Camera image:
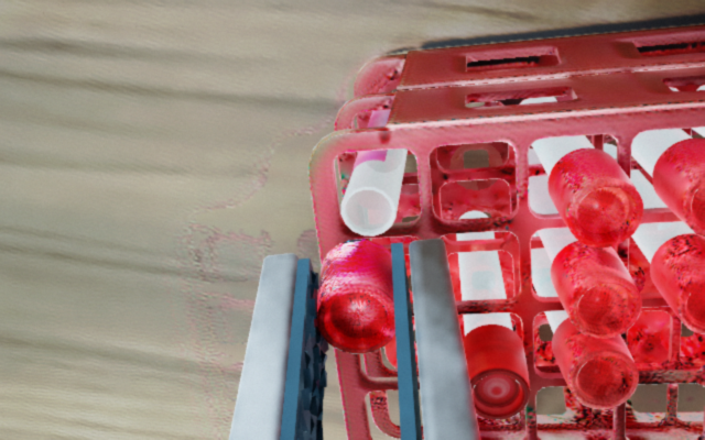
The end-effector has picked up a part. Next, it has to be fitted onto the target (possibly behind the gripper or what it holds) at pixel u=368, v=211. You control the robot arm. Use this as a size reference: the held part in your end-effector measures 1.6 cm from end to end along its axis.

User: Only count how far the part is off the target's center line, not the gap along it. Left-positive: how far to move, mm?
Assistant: 1.5 mm
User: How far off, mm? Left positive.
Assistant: -1.5 mm
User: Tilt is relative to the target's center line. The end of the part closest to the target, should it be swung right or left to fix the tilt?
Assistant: It should be swung right.
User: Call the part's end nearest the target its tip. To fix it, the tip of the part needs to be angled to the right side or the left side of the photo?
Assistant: It needs to be angled to the right side.
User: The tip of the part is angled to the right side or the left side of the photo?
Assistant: It is angled to the left side.
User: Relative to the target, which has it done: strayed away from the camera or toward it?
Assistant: away
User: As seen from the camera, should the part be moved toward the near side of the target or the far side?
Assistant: near
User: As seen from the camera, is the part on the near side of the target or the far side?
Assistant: far
